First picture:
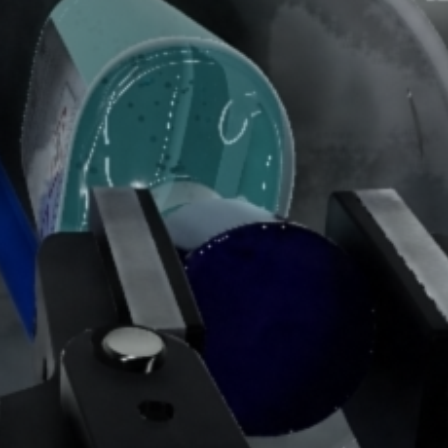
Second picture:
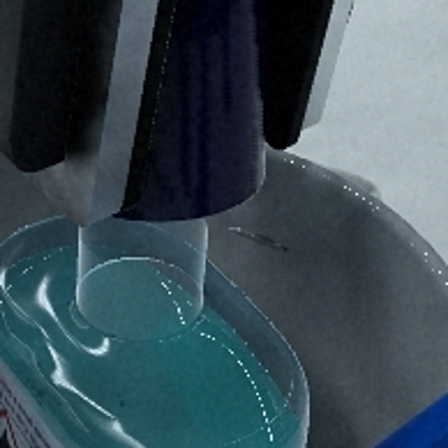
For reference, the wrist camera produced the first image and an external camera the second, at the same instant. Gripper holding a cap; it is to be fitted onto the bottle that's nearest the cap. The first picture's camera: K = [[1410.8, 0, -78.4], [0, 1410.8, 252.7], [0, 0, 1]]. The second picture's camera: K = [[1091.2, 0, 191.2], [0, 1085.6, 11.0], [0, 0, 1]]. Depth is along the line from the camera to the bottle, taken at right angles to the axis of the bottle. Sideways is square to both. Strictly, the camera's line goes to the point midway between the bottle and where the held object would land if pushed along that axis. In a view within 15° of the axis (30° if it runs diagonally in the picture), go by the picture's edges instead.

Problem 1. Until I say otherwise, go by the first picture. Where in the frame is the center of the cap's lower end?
(216, 289)

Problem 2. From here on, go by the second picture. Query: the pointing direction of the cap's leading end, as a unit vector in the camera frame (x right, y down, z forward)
[0.03, 0.96, 0.29]

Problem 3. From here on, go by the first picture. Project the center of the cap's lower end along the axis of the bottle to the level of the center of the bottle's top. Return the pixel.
(192, 248)

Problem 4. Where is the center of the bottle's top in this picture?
(182, 238)

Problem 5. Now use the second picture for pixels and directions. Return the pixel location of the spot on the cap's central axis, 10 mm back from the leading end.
(163, 95)

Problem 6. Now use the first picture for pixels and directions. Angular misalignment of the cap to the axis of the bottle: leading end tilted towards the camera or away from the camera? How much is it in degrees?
away, 7 deg

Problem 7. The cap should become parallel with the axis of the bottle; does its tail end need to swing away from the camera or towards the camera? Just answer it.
away

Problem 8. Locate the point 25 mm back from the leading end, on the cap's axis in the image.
(265, 329)

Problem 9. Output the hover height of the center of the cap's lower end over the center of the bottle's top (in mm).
17.1 mm

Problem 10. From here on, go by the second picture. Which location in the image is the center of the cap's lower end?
(166, 177)

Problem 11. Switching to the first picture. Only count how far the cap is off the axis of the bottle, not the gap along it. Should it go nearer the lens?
Yes

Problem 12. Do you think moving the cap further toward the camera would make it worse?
No

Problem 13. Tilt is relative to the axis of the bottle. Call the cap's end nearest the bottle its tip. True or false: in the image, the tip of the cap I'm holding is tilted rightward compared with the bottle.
False

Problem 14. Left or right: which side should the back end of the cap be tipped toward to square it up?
Left

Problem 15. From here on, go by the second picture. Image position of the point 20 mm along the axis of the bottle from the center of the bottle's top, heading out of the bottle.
(150, 154)

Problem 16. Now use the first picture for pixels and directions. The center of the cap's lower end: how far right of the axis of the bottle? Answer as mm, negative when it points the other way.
0.5

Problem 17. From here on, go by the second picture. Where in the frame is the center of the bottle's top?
(143, 296)

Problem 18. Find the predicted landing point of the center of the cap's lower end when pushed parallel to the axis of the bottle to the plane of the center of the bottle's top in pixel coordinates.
(159, 297)

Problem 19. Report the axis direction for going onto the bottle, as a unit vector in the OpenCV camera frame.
[-0.06, 0.91, 0.40]

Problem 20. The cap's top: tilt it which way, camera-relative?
Toward the camera.

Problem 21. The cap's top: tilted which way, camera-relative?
Away from the camera.
